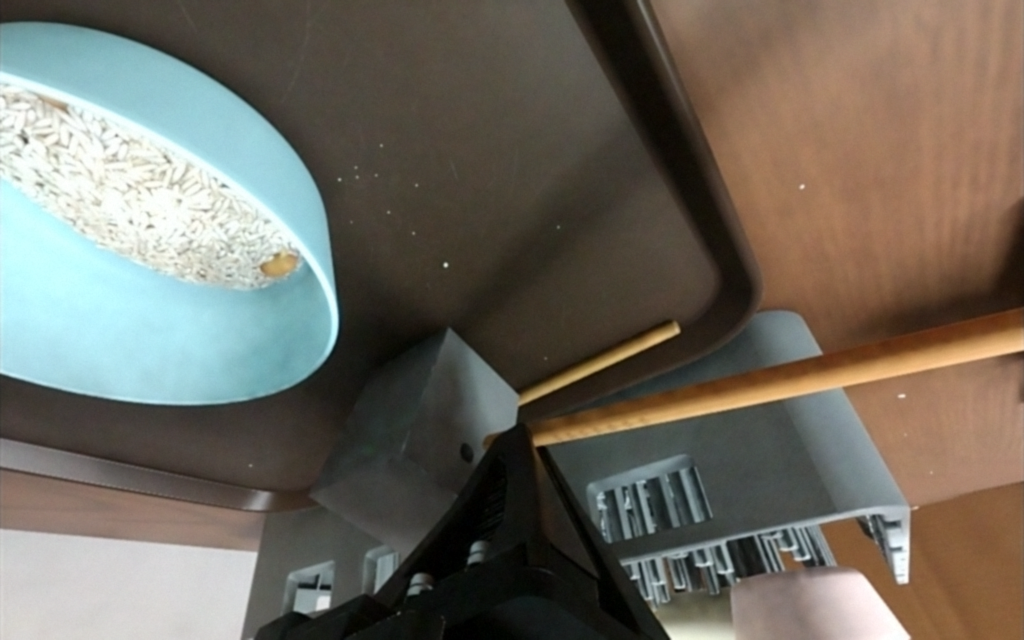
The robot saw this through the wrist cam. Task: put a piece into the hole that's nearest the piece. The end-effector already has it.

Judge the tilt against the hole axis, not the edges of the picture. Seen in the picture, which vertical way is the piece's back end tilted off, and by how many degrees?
Down, 6°
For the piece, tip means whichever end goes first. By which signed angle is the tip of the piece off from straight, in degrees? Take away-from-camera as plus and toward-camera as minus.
+15°
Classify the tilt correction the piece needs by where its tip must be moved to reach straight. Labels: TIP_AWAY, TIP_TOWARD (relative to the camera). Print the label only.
TIP_TOWARD
